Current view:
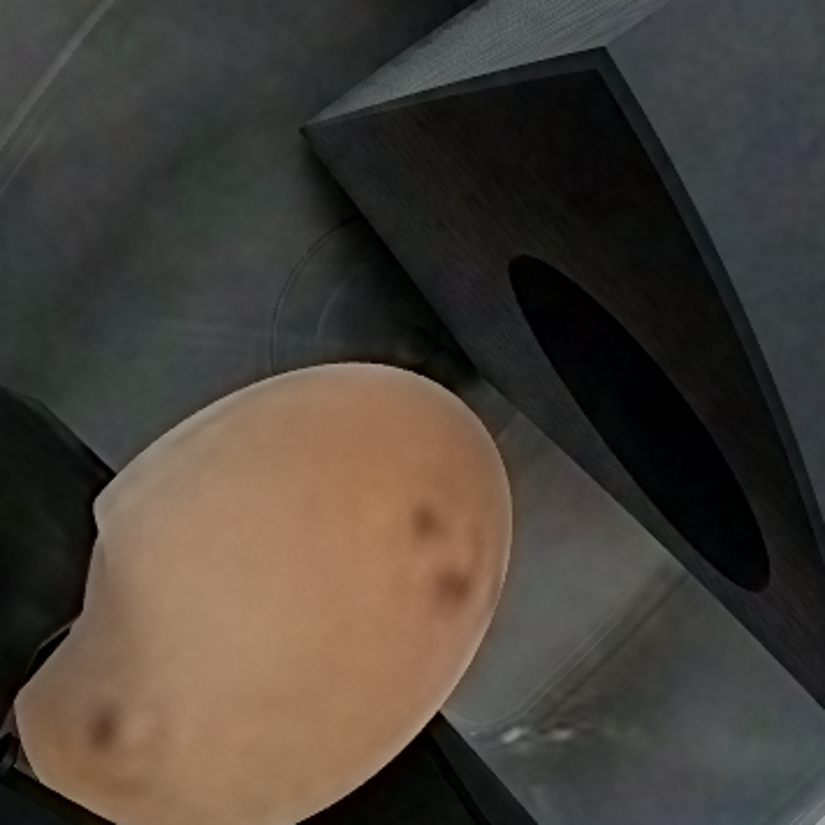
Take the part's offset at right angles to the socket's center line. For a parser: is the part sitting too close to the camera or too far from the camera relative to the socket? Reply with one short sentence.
It is too far from the camera.
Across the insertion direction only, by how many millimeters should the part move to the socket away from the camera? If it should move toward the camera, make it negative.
-2 mm
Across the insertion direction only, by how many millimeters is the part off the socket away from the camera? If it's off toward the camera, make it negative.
+2 mm
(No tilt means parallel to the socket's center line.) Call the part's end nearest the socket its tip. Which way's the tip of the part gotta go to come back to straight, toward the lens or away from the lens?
Toward
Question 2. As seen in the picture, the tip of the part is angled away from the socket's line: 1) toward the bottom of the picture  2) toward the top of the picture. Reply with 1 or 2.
2
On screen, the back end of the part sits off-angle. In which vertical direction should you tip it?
Up
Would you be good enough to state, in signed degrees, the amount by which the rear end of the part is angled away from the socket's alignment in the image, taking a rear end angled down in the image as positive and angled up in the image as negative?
+9.0°
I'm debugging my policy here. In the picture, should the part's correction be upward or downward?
Downward
